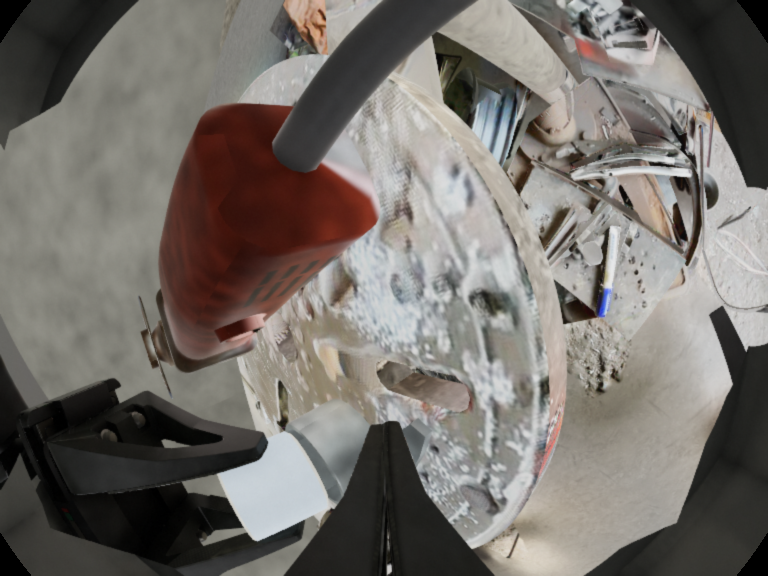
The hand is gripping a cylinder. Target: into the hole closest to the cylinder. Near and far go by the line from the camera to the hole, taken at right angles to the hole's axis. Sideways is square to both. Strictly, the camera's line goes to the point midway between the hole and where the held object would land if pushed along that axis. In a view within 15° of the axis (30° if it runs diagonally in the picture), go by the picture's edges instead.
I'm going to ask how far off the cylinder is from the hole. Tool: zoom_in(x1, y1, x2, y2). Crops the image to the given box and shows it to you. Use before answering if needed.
zoom_in(200, 400, 360, 560)
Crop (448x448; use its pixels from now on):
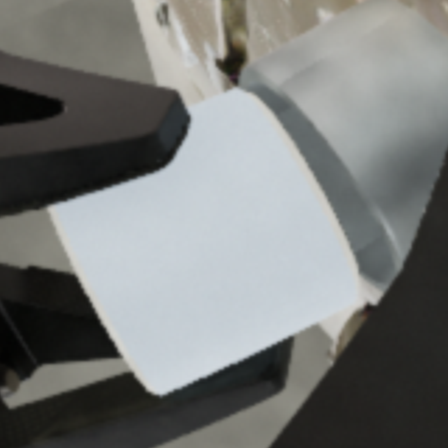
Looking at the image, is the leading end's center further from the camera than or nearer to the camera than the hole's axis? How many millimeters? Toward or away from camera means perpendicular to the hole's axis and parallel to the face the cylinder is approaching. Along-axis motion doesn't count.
0.5 mm nearer
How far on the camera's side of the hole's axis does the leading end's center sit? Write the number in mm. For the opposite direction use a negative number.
0.5
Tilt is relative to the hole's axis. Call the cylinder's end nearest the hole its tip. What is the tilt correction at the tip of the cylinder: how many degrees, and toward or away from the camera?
2° away from the camera
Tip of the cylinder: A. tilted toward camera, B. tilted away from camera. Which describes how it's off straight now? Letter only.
A
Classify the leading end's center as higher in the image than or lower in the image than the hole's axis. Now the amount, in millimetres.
0.4 mm higher
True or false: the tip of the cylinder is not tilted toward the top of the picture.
True
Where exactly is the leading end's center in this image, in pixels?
x=299, y=193
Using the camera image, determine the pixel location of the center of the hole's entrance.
x=316, y=186
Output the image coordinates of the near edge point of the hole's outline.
x=343, y=169
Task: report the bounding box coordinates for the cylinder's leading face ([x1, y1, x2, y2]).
[241, 84, 367, 296]
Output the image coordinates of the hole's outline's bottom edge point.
x=389, y=285
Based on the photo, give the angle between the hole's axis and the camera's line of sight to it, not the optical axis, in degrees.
77
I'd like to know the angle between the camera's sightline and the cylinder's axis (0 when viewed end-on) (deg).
80
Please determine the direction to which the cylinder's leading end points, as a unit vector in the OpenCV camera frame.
[0.78, -0.22, 0.59]
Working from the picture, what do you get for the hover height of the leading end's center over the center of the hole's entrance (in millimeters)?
2.7
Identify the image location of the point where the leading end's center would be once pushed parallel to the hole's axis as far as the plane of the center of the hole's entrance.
x=315, y=183
